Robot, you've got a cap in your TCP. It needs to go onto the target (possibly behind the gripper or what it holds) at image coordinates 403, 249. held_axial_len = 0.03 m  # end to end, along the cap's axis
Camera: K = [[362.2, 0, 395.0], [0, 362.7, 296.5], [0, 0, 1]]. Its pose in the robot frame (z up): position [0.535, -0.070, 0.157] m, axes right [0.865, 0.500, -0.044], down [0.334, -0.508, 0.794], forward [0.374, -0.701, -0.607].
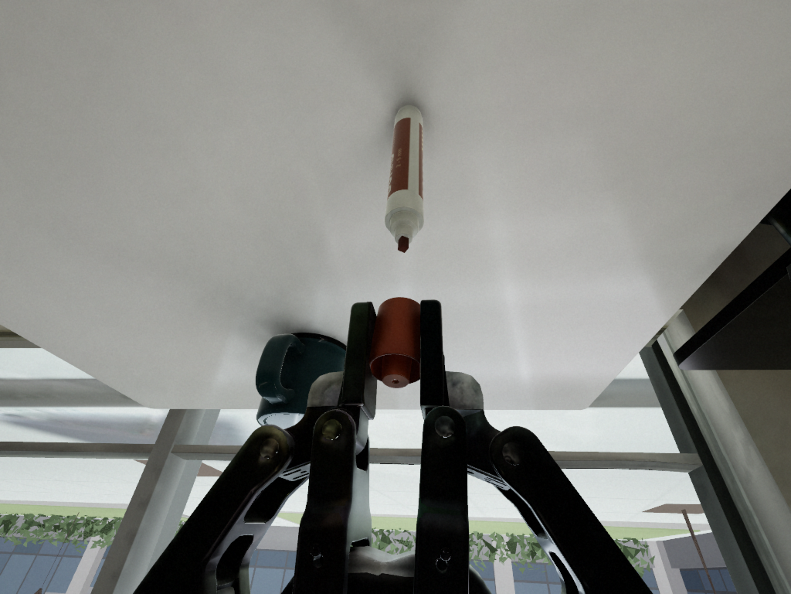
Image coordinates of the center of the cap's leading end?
(401, 313)
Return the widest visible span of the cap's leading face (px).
47 px
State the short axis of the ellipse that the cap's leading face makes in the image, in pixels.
31 px
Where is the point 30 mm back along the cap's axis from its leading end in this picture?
(395, 380)
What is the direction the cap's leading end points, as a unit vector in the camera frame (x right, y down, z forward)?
[0.08, -0.71, 0.70]
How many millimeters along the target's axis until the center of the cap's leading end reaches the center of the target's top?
29 mm
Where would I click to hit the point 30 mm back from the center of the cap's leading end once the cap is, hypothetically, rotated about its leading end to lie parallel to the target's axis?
(398, 386)
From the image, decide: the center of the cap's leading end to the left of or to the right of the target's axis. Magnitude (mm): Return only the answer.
0 mm
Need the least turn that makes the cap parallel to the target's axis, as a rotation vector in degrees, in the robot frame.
[5, 5, 0]
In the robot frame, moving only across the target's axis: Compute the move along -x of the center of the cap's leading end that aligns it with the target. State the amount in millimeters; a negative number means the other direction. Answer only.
3
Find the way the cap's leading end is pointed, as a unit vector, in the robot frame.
[0.09, -0.09, -0.99]
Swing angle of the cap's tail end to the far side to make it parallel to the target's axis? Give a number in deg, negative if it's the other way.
7
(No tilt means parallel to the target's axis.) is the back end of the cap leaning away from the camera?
no
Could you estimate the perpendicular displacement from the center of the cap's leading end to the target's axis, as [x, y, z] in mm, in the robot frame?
[-2.9, 4.4, 0.0]
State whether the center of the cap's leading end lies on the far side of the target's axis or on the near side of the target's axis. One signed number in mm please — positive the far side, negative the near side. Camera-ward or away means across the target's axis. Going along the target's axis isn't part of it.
5
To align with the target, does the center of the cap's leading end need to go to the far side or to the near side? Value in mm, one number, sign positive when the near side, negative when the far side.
5
